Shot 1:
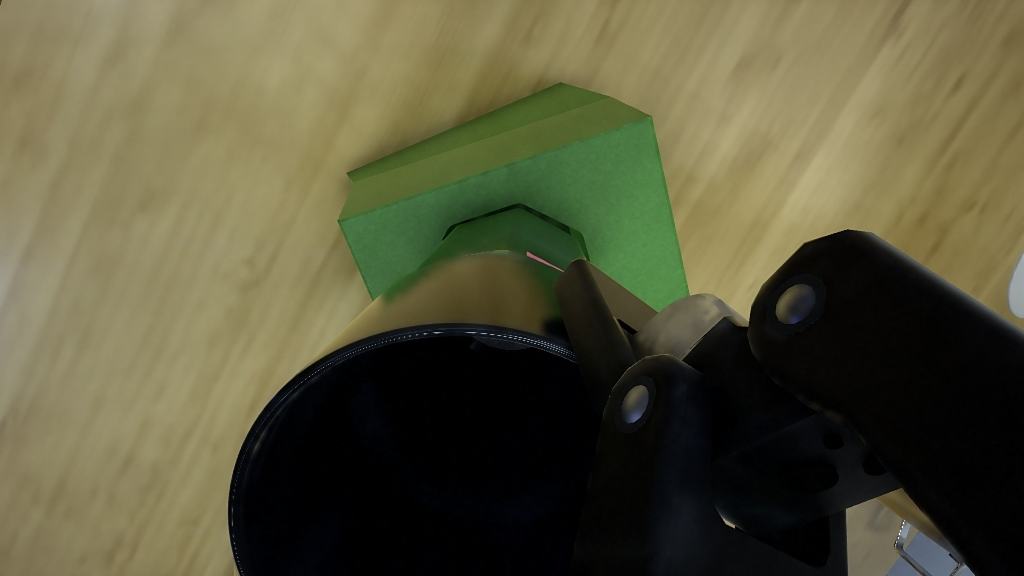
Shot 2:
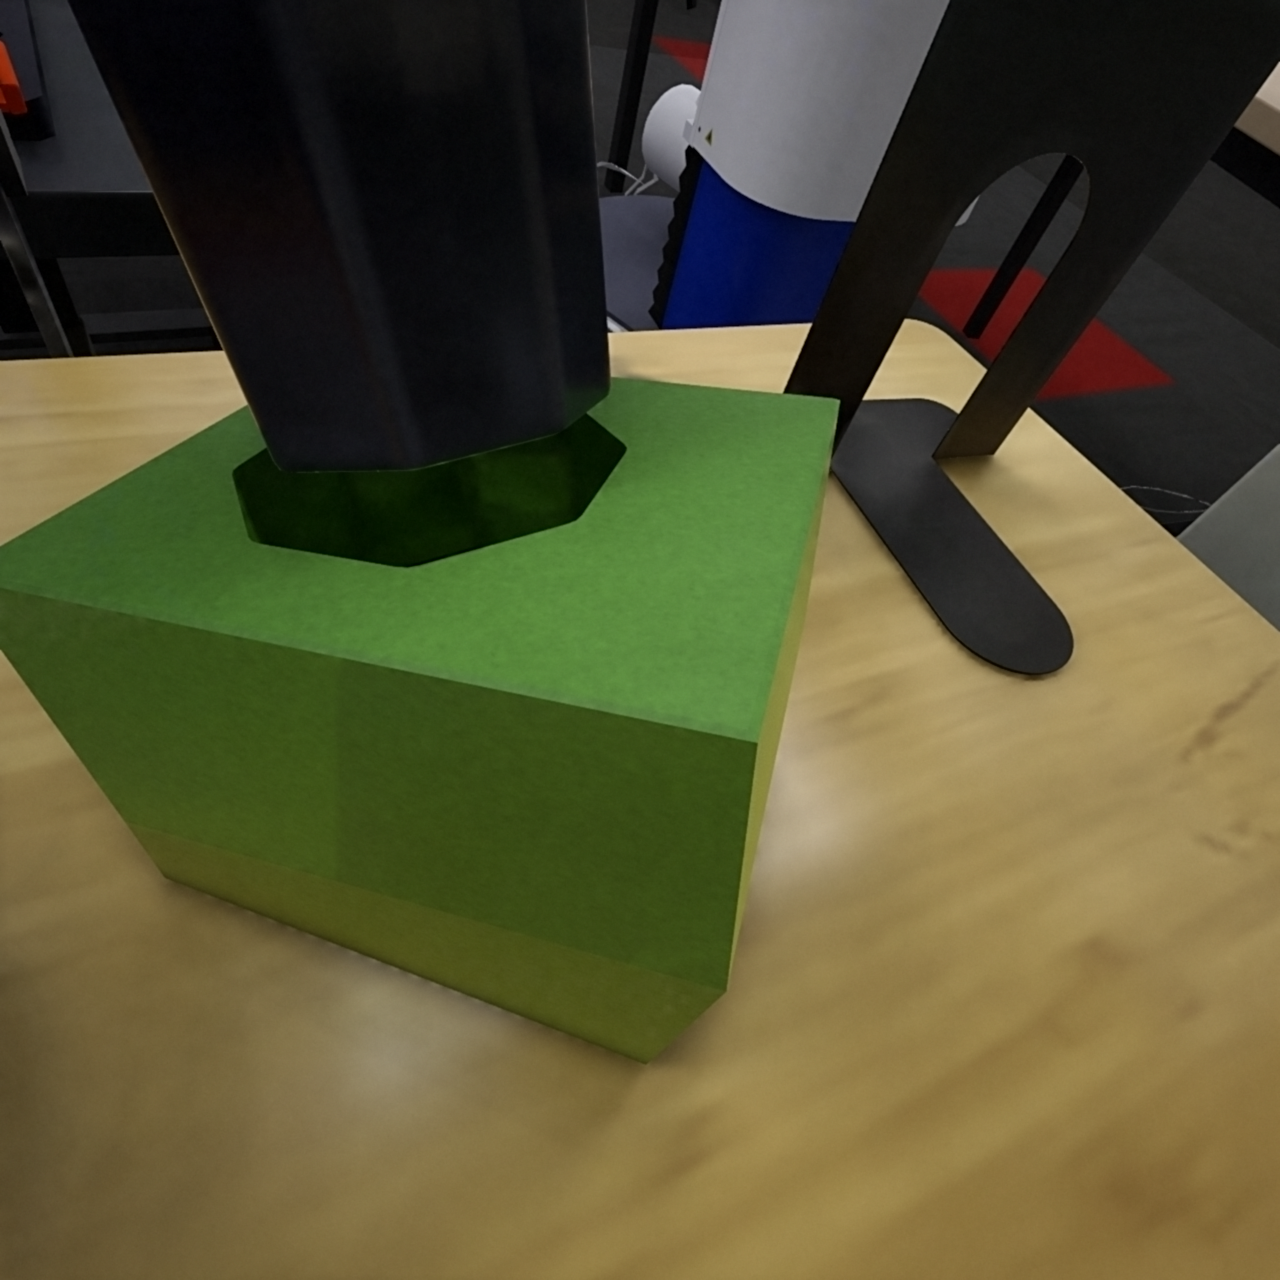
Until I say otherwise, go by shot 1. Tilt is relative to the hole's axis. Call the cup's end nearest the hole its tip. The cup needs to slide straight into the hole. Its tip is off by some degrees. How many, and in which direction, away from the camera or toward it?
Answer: 6 degrees, away from the camera.
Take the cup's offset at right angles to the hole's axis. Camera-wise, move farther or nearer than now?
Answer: Farther
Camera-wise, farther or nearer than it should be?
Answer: Nearer
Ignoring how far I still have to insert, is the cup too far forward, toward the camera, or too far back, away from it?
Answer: It's too far forward.
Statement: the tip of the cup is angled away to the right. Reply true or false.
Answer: true
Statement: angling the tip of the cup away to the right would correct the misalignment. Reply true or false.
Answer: false
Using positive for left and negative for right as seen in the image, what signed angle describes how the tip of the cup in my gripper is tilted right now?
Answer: -8°
